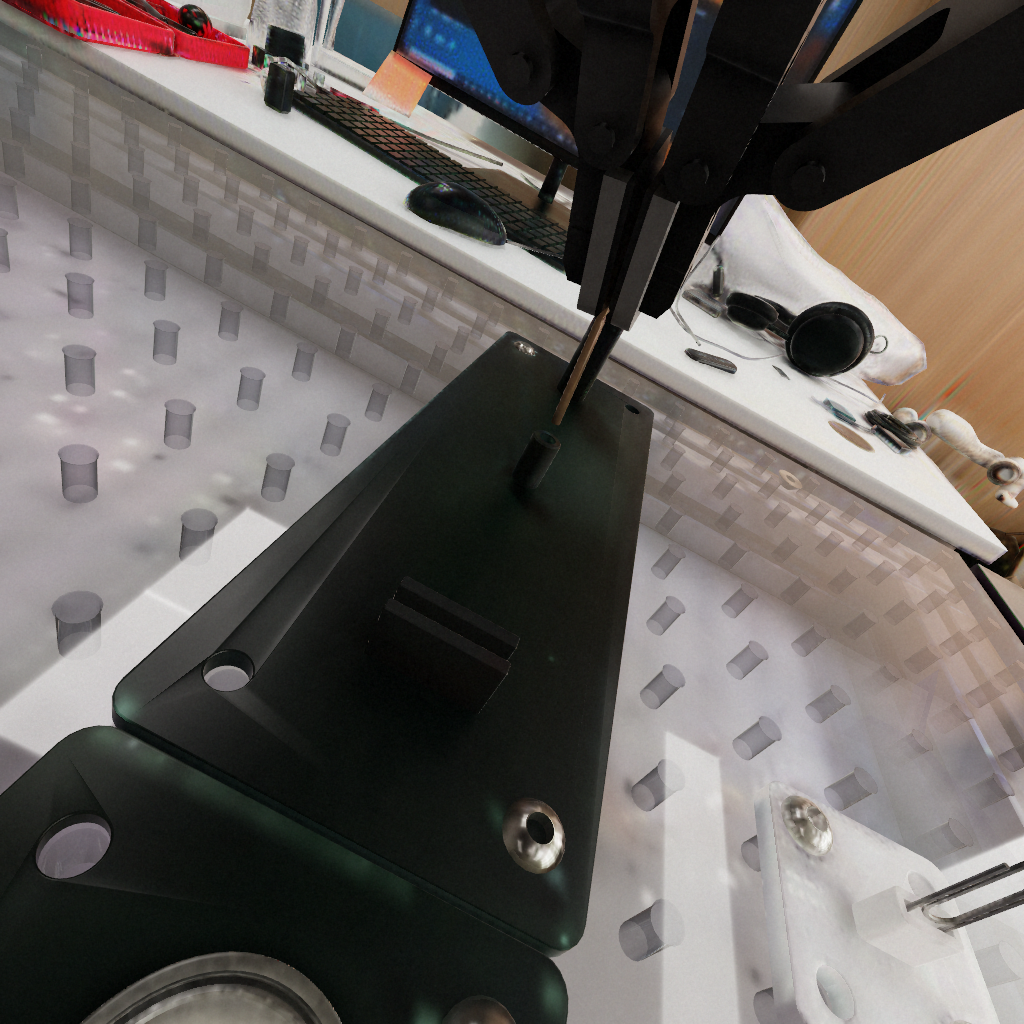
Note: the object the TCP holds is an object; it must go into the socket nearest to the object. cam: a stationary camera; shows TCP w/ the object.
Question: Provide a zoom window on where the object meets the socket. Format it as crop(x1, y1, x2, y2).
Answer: crop(480, 340, 640, 500)
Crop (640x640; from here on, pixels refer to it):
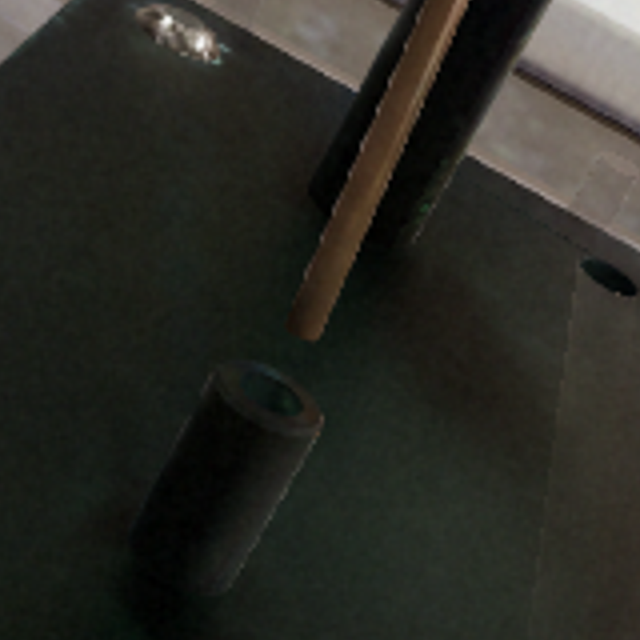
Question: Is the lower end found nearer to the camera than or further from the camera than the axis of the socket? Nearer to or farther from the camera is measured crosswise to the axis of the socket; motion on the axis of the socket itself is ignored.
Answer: further
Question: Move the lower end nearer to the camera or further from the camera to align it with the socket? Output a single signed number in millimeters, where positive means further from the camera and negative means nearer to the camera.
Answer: -6.4
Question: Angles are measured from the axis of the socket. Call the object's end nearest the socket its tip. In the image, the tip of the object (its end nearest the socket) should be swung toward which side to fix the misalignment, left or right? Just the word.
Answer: left
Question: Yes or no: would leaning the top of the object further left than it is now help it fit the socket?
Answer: no
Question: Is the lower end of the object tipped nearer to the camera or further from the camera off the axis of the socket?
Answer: nearer
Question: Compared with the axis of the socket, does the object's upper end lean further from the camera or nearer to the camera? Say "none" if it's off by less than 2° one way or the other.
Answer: further
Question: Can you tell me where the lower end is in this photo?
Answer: (300, 334)
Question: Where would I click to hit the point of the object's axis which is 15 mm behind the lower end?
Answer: (394, 121)
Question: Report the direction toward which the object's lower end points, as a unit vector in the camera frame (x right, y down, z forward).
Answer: [-0.38, 0.86, 0.35]
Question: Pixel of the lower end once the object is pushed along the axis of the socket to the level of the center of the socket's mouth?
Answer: (288, 355)
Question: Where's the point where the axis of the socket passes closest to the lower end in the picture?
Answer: (283, 372)
